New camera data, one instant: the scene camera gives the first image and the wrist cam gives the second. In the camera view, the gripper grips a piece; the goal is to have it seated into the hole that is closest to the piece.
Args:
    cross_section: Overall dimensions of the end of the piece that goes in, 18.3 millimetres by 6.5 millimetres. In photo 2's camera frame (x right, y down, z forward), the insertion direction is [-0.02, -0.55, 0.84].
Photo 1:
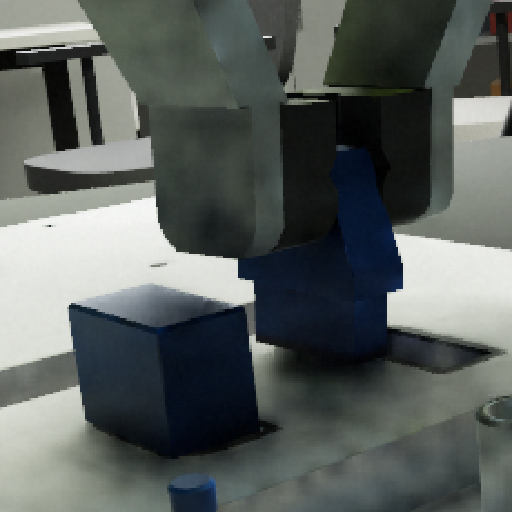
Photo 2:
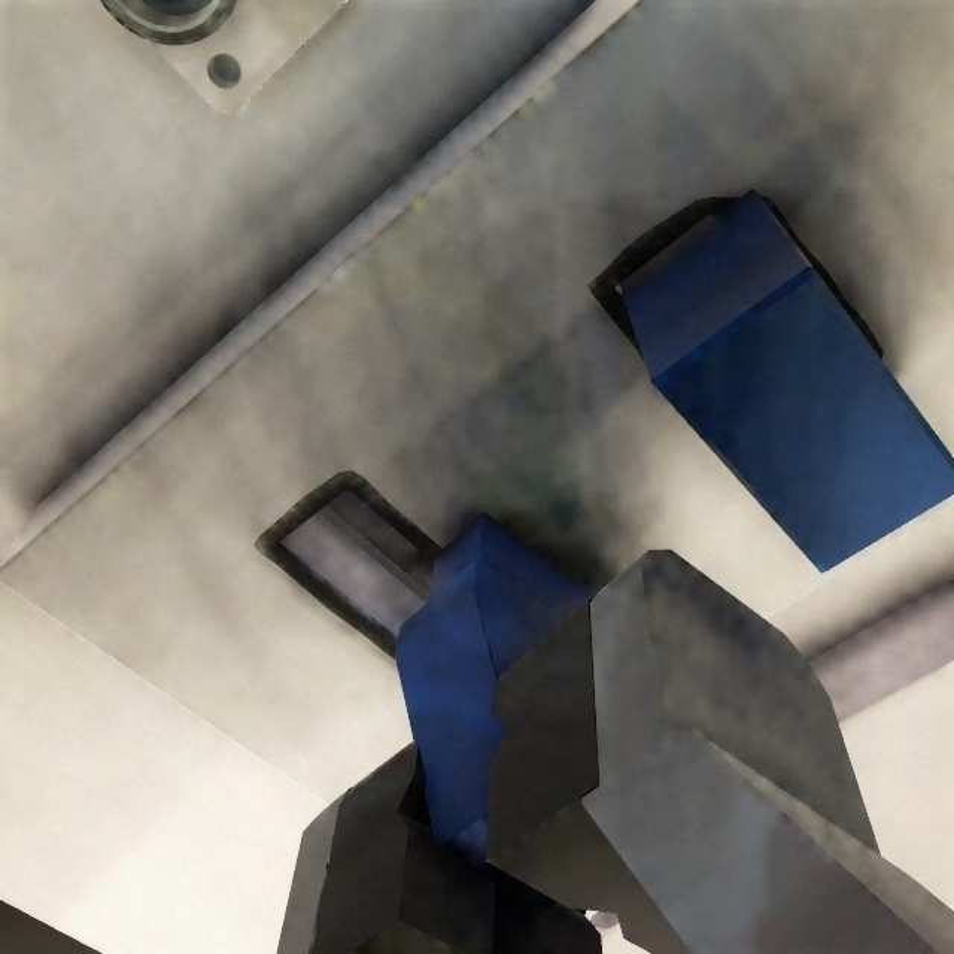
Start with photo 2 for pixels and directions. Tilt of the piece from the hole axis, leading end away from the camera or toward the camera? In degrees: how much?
toward, 1.0 degrees

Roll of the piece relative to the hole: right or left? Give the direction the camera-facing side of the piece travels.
left

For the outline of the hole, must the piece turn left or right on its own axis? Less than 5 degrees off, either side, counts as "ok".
right

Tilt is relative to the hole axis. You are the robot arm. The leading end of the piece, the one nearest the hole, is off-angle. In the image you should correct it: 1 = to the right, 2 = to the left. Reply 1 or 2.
2

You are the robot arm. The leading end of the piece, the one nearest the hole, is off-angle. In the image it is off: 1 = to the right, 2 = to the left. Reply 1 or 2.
1

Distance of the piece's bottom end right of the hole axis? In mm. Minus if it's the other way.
12.5

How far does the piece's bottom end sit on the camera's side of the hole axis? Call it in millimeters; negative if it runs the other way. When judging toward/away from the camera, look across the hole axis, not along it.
0.2
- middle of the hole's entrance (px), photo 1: (414, 347)
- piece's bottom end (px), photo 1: (320, 348)
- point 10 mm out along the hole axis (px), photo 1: (409, 273)
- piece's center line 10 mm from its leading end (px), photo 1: (318, 274)
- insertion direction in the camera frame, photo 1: [0.09, 0.95, 0.29]
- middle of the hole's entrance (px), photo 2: (396, 588)
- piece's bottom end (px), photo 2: (539, 590)
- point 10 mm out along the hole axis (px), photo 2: (390, 668)
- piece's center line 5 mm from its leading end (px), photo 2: (538, 630)
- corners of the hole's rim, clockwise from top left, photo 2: (274, 544), (348, 487), (510, 629), (438, 677)
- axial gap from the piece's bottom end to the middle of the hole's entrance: 1.0 mm
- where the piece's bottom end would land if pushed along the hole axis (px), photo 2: (538, 583)
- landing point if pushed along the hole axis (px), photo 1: (321, 355)

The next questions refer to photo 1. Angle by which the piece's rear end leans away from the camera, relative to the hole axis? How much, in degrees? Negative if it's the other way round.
0.8
